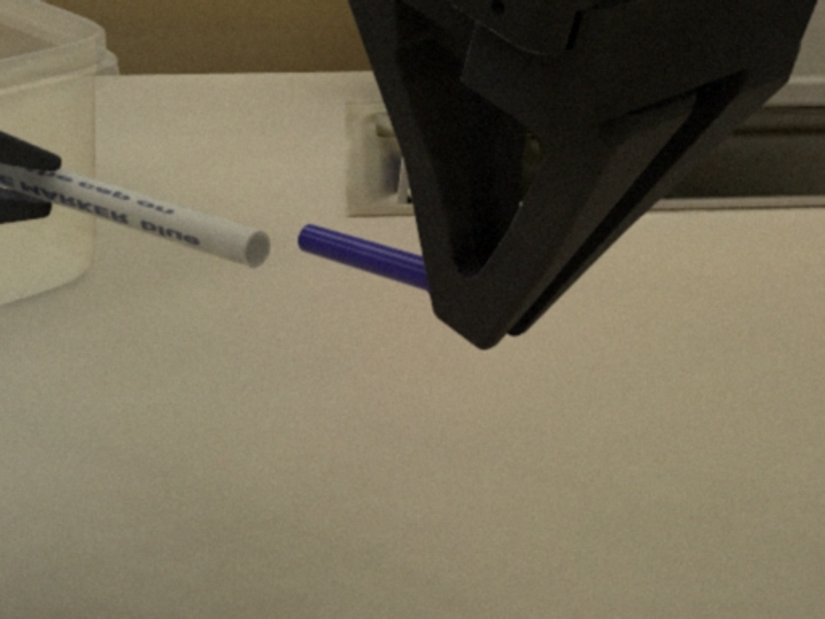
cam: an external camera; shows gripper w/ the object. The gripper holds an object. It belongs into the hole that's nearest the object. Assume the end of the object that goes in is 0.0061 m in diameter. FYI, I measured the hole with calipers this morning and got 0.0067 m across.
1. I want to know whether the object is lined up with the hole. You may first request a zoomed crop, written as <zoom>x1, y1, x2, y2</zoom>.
<zoom>180, 80, 400, 300</zoom>
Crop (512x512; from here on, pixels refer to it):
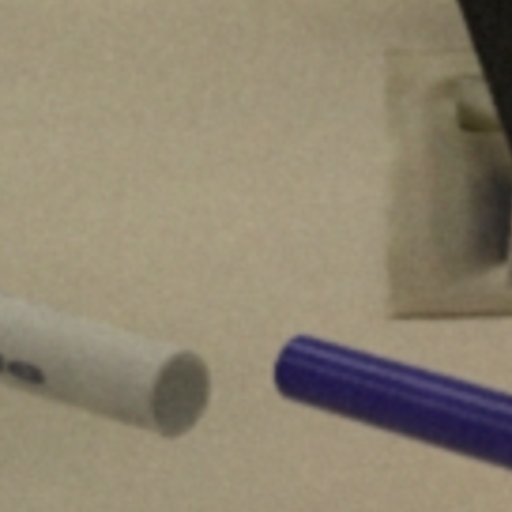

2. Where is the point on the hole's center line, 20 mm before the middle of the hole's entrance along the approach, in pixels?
(339, 446)

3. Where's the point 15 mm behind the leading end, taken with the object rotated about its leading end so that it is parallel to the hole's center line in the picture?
(424, 406)

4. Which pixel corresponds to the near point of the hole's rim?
(154, 387)

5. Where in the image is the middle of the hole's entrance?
(178, 394)

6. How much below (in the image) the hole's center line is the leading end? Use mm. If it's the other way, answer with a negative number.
-5.5

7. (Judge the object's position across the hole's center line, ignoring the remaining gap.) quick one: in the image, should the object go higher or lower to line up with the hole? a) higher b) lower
b

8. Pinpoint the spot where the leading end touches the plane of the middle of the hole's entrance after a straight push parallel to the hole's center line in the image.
(177, 330)

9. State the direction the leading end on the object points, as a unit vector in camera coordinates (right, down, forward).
[-0.73, -0.23, 0.64]

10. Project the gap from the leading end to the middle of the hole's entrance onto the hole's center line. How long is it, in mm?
15.1 mm

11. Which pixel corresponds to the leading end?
(298, 368)

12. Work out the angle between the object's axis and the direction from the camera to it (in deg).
47

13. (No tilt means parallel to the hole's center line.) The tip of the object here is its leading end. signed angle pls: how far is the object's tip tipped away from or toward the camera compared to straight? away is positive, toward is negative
+3°

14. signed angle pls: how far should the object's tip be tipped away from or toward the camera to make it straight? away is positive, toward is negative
-3°

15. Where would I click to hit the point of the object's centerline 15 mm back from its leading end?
(419, 404)

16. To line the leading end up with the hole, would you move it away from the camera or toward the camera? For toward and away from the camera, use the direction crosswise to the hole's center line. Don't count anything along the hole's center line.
Away

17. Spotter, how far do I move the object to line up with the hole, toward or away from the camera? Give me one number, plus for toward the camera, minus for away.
-2.8 mm
